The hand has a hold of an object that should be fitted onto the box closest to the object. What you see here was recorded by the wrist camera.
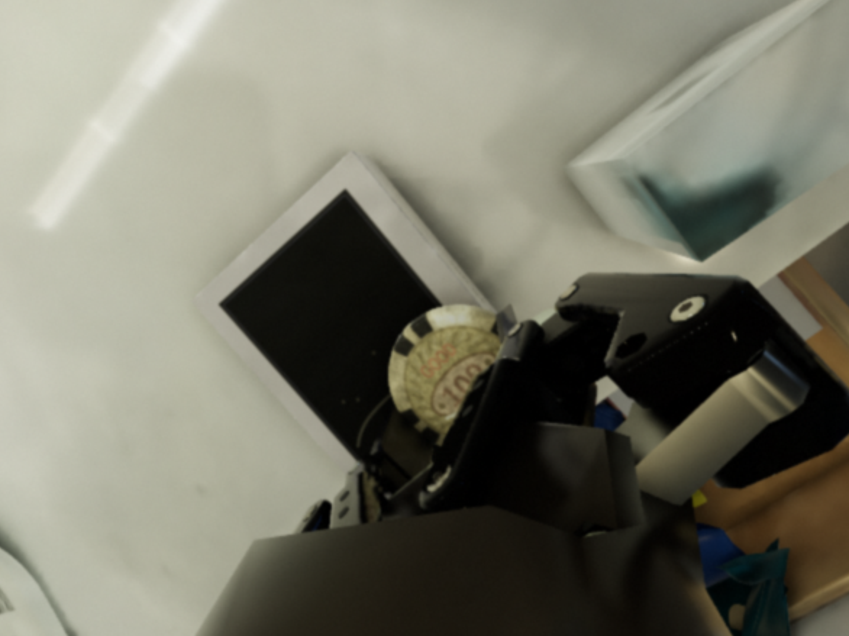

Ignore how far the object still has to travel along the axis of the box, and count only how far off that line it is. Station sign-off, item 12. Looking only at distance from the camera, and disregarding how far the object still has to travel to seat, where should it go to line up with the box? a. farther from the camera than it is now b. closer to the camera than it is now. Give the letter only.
a
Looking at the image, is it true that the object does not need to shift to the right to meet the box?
Yes
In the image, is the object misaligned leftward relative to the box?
No
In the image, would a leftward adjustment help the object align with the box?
Yes
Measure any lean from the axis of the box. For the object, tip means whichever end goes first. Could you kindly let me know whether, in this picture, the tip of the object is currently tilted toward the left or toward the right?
The tip is tilted toward the left.
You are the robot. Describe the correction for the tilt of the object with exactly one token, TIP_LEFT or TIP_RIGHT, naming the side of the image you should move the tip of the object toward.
TIP_RIGHT
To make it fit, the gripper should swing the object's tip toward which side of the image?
Right
